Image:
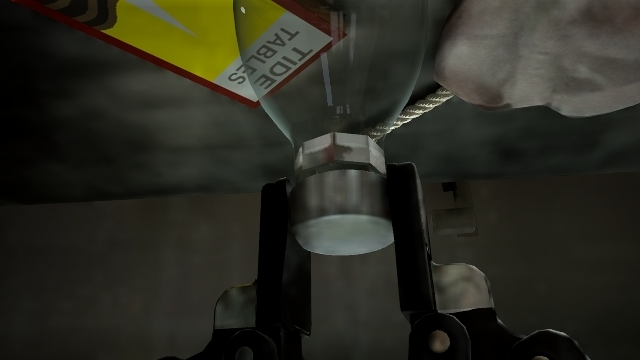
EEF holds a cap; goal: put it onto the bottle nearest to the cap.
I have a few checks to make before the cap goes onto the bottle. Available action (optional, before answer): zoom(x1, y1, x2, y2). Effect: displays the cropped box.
zoom(250, 110, 400, 260)
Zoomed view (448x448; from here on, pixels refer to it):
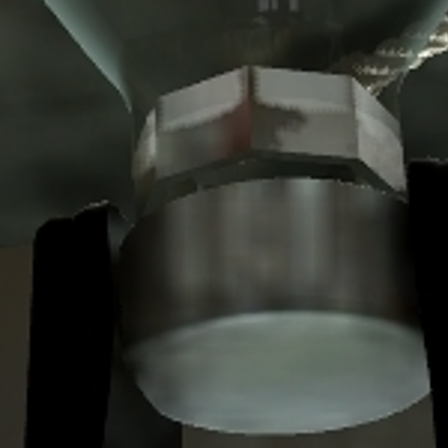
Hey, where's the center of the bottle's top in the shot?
(269, 216)
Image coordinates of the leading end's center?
(279, 258)
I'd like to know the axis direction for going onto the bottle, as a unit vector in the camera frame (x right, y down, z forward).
[-0.02, -0.89, 0.46]
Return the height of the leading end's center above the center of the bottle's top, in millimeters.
3.0
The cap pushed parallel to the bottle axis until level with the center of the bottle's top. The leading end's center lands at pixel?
(277, 229)
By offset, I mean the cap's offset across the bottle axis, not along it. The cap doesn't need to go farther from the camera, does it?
No, it doesn't.
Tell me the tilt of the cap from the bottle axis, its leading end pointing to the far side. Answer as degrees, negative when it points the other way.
1.9
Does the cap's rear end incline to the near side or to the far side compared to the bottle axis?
Near side
